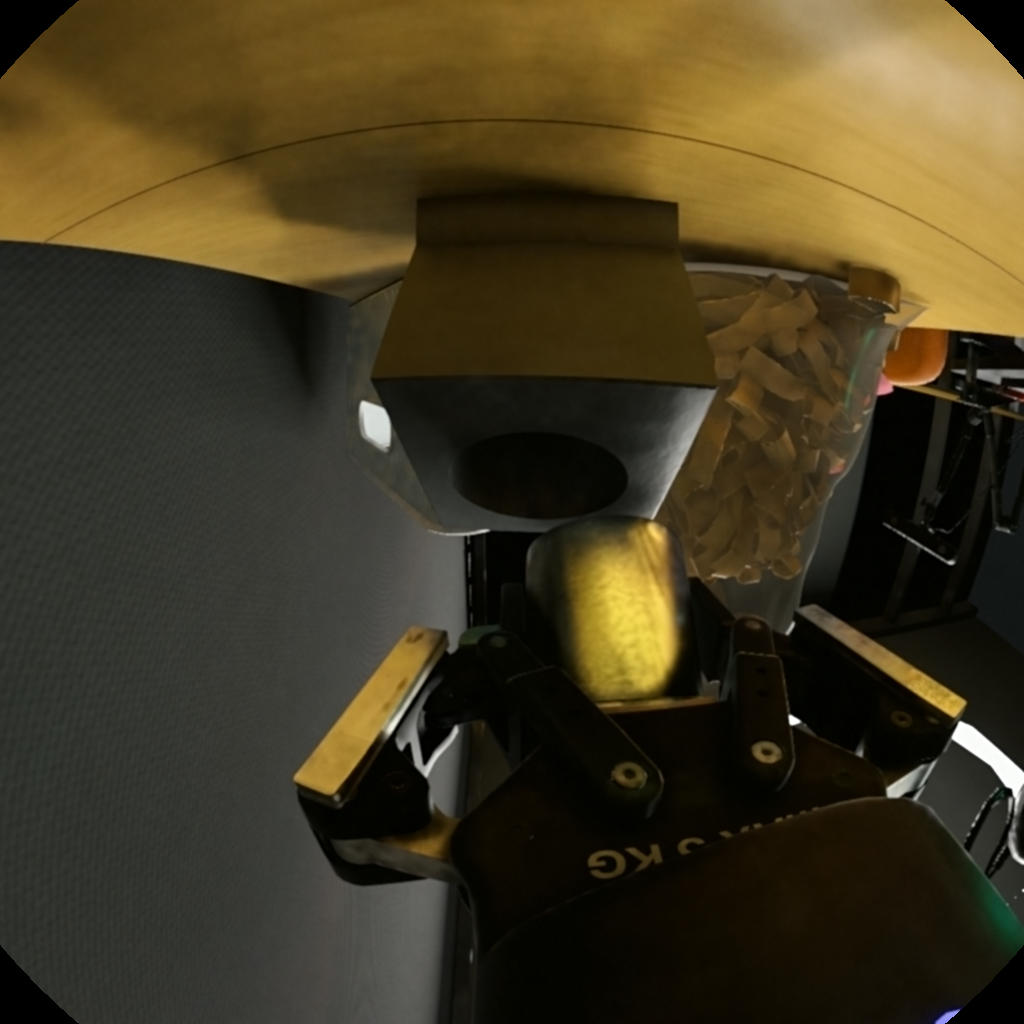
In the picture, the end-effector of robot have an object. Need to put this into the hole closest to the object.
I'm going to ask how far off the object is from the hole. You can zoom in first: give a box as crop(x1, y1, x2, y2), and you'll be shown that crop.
crop(420, 310, 920, 810)
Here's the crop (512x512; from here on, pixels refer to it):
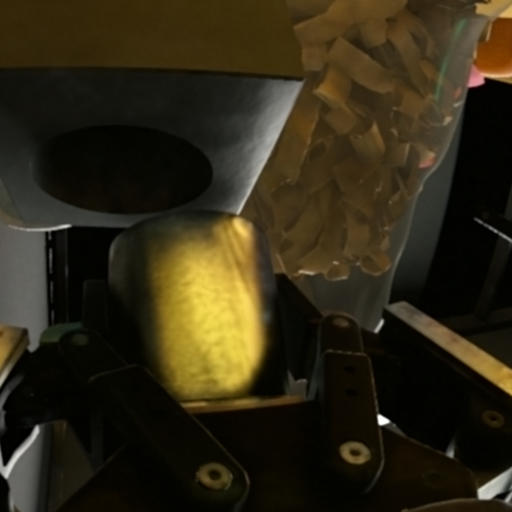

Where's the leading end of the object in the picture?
(188, 244)

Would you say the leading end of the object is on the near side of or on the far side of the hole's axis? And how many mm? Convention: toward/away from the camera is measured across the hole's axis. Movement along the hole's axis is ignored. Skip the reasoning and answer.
Far side, 24.5 mm

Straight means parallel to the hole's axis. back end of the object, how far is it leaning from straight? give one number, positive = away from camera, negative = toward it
-4°

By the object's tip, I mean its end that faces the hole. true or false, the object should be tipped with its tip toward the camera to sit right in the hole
true

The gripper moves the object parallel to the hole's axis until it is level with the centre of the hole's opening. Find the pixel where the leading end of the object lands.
(188, 209)

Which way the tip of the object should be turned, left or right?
It should be turned to the right.

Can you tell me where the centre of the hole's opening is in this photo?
(121, 177)

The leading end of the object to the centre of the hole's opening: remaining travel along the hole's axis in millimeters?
13.9 mm

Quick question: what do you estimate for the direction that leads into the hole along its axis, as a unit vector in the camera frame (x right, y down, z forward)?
[0.06, -0.91, 0.41]

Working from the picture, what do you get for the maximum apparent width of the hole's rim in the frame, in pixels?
183 px

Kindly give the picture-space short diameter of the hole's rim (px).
89 px
